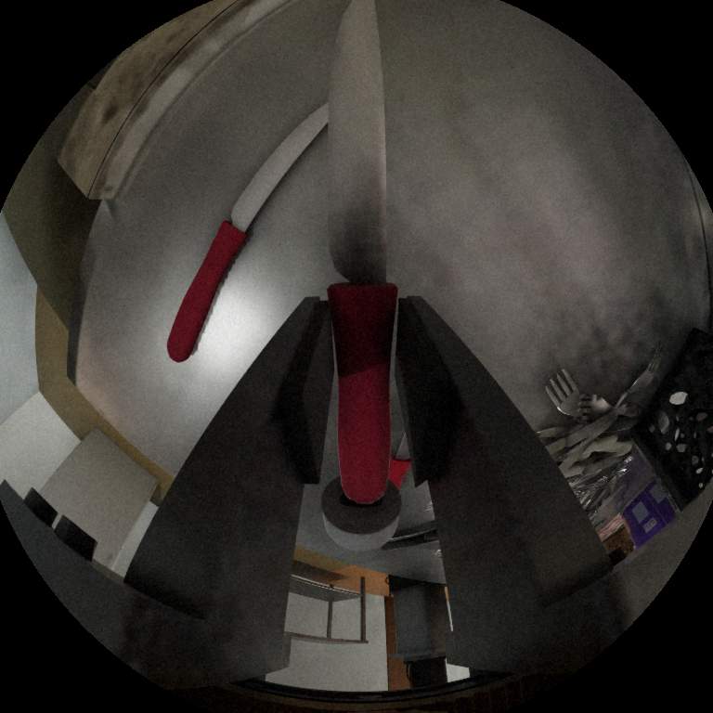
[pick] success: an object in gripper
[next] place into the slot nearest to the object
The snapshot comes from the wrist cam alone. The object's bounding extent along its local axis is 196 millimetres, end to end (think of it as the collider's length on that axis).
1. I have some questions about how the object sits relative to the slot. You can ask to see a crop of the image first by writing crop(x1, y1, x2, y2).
crop(300, 360, 500, 560)
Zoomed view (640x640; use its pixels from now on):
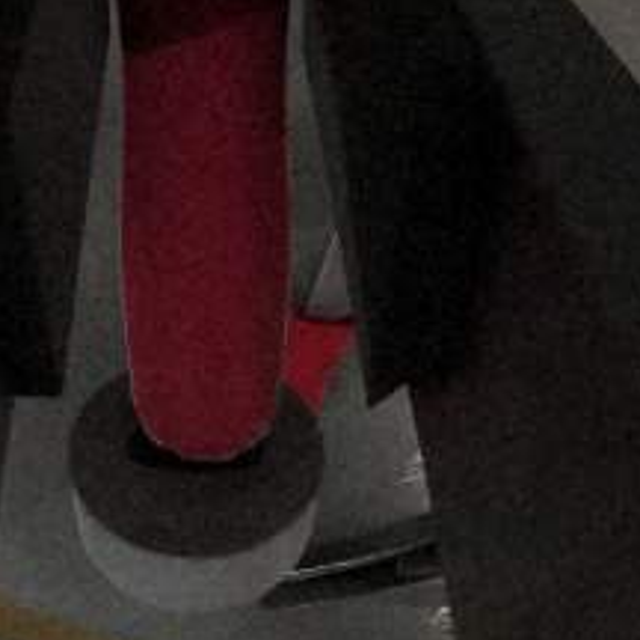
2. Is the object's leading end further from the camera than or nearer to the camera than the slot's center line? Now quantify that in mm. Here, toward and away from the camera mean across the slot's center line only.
2.7 mm nearer
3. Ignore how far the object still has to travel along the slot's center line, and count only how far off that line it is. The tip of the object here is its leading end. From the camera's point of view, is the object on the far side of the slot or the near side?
The near side
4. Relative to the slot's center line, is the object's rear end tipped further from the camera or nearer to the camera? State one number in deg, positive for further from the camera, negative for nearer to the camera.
-4.3
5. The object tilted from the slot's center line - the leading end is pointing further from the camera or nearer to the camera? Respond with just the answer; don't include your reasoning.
further
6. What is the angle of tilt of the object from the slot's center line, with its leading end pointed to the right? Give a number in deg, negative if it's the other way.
+0.4
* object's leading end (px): x=206, y=447
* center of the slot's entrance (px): x=196, y=447
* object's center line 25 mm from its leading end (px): x=206, y=354
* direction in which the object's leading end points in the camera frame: [0.02, 0.87, 0.50]
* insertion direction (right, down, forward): [0.01, 0.90, 0.43]
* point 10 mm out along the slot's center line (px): x=196, y=411
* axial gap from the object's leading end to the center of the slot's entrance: 4.3 mm
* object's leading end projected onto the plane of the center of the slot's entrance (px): x=205, y=461
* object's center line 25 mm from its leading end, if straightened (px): x=208, y=343
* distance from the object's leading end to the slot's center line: 3.1 mm
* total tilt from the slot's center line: 4.3°
